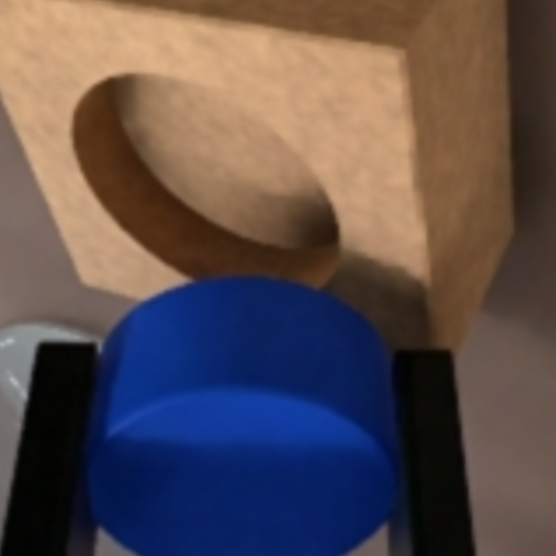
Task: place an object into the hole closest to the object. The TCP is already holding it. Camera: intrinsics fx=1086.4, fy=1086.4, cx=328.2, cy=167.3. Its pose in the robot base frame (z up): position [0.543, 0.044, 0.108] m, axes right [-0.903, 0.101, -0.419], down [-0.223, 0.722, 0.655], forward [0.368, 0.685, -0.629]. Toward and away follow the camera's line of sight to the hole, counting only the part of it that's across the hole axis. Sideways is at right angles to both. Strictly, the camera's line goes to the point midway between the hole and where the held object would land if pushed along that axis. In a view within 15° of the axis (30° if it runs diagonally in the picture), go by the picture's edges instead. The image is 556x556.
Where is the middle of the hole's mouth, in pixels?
(202, 195)

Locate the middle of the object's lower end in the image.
(245, 382)

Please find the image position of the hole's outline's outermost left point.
(74, 111)

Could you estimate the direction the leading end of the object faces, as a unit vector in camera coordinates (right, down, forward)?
[-0.03, -0.62, 0.78]

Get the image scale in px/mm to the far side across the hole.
4.4

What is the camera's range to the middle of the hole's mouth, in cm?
13.9 cm

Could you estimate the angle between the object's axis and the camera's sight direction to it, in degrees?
49.6 degrees

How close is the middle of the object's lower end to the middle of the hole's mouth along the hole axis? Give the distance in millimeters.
12 mm

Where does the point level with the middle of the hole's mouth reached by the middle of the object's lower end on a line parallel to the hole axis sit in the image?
(286, 312)

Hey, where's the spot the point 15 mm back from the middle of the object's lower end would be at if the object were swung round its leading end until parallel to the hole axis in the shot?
(187, 479)

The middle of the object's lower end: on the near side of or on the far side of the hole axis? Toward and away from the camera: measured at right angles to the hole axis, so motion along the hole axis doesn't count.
Far side

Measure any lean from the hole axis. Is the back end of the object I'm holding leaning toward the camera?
Yes.

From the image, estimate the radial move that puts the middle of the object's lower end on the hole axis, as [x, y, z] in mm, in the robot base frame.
[9.3, -19.6, 0.0]

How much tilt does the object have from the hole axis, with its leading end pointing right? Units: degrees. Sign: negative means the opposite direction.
-20.9

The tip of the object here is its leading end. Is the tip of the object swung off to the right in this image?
No.

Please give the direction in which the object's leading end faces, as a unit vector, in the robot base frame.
[0.46, 0.08, -0.88]

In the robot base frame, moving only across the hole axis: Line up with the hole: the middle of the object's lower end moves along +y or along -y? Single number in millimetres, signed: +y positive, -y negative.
-20
